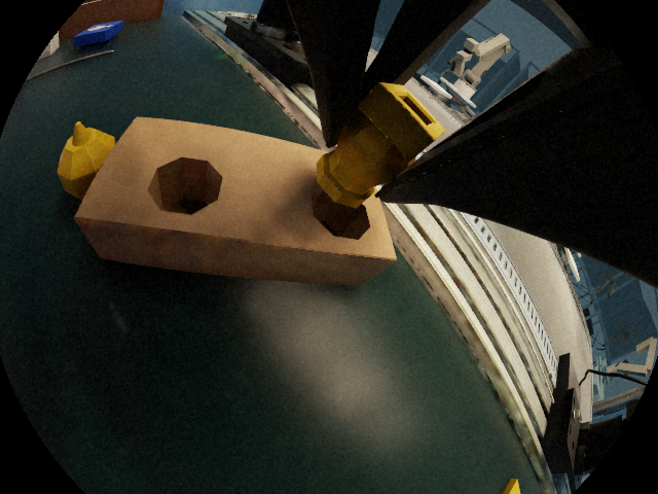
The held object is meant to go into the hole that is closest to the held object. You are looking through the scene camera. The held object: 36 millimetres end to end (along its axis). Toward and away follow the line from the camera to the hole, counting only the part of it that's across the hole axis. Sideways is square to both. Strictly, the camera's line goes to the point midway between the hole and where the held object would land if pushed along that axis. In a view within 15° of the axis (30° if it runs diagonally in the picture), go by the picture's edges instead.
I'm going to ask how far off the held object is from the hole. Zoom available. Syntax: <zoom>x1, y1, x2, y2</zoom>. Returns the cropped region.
<zoom>170, 0, 450, 280</zoom>
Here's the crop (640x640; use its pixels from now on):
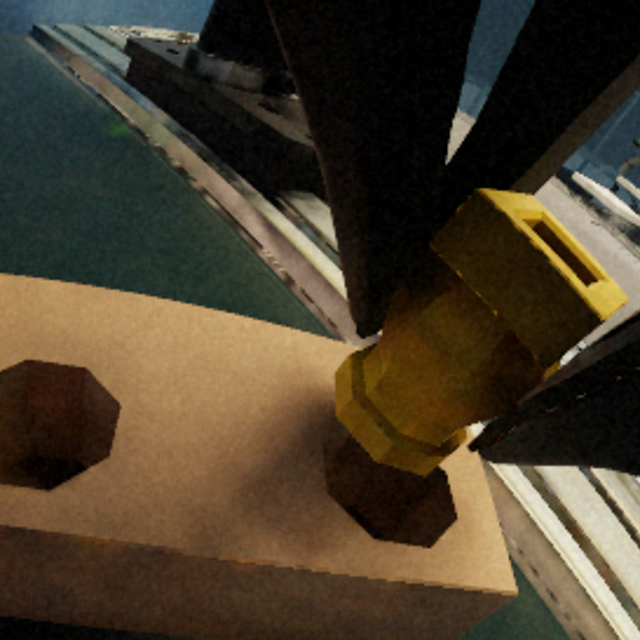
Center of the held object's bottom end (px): (392, 415)
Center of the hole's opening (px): (392, 481)
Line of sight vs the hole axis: 48.7°
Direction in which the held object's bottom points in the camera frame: [-0.52, 0.39, 0.76]
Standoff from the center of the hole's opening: 6.8 mm
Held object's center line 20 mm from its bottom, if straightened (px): (464, 315)
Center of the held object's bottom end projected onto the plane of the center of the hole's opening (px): (372, 444)

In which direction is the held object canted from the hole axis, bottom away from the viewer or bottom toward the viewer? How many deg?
1.4° away

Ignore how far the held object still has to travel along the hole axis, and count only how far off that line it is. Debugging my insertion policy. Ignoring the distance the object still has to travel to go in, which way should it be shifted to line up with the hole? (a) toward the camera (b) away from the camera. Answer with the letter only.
a

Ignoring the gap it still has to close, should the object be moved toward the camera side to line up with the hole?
Yes
